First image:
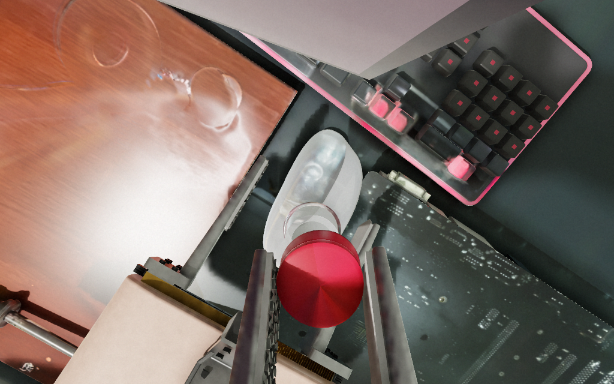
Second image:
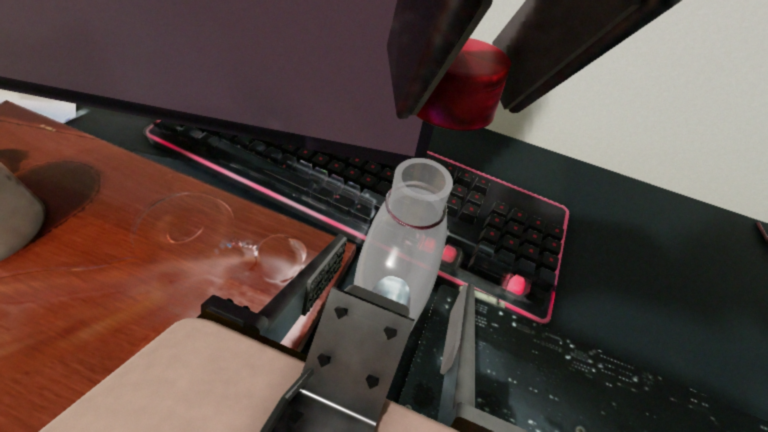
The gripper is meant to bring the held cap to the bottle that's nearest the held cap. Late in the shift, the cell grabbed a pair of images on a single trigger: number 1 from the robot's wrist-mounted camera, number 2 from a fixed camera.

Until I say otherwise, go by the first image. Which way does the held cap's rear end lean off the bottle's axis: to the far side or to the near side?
near side
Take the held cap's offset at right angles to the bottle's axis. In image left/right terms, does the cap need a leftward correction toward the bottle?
Yes
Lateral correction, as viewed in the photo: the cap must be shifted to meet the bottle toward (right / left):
Left
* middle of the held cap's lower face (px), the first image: (320,269)
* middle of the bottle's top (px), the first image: (312,241)
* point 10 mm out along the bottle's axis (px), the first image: (312,249)
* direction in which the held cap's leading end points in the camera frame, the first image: [0.04, -0.13, 0.99]
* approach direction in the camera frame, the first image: [0.01, -0.21, 0.98]
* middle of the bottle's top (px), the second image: (423,178)
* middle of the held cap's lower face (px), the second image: (451,106)
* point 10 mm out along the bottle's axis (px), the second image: (428,160)
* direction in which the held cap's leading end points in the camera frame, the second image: [-0.07, 0.67, 0.74]
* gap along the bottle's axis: 34.8 mm
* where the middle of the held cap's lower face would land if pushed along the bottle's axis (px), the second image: (430,176)
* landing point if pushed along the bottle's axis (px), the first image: (318,240)
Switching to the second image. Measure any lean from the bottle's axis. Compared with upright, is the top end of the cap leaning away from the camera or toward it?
away
